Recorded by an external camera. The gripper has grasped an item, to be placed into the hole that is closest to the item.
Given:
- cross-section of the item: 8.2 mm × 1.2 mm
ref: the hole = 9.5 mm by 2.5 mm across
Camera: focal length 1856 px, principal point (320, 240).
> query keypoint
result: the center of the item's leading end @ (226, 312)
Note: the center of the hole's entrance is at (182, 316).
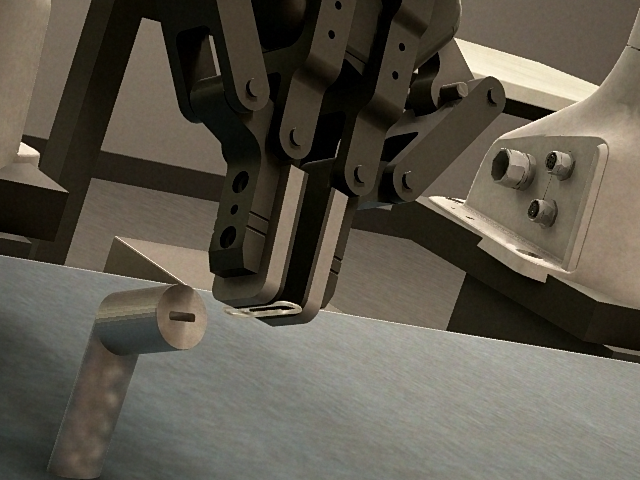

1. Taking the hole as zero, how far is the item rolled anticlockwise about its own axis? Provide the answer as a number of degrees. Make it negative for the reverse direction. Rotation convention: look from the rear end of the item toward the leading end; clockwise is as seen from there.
-15
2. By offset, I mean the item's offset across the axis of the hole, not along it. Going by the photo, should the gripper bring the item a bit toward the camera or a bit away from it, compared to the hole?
A bit toward the camera, 6.0 mm.
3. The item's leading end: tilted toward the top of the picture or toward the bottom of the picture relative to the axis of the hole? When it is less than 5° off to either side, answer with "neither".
neither
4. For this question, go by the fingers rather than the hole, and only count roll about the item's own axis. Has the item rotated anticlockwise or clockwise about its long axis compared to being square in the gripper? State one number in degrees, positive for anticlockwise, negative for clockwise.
1
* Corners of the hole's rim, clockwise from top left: (169, 310), (195, 313), (195, 322), (168, 319)
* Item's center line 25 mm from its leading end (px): (287, 306)
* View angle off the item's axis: 41°
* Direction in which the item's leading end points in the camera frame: [-0.69, 0.09, 0.72]
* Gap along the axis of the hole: 0.0117 m
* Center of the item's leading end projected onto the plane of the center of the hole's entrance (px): (198, 315)
